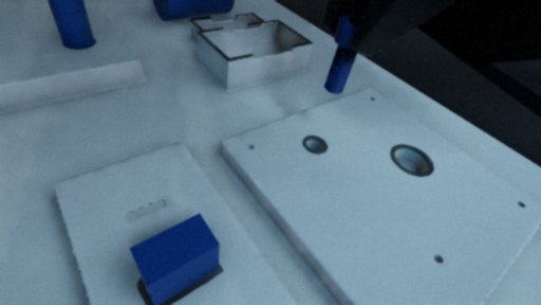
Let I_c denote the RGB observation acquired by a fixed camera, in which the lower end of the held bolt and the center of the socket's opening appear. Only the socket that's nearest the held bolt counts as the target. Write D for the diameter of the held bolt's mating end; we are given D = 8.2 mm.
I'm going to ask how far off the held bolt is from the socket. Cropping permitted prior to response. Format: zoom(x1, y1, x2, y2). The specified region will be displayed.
zoom(230, 0, 440, 210)
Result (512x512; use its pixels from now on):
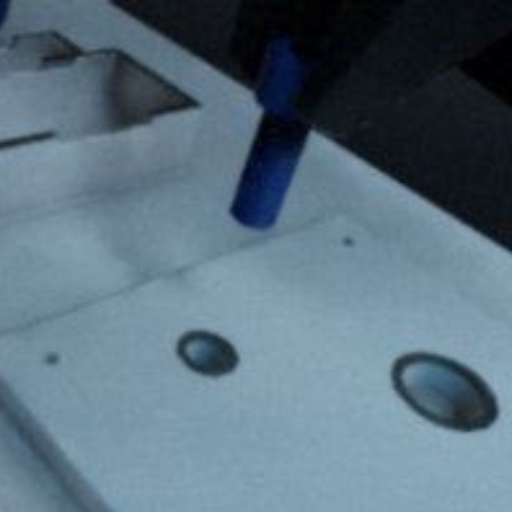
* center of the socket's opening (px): (207, 352)
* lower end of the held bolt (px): (252, 217)
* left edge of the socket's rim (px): (186, 345)
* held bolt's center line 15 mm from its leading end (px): (280, 137)
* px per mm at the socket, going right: 5.1
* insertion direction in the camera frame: [-0.15, 0.70, 0.70]
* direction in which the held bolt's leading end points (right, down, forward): [-0.16, 0.70, 0.70]
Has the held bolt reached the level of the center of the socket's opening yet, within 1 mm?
no
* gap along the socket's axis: 30.0 mm
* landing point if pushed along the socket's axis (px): (208, 342)
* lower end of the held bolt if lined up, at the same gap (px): (251, 226)
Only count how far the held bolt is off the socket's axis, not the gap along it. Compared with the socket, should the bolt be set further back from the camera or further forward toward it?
Further forward
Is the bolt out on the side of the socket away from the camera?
Yes
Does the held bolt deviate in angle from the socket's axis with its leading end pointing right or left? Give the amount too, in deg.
0.5° left
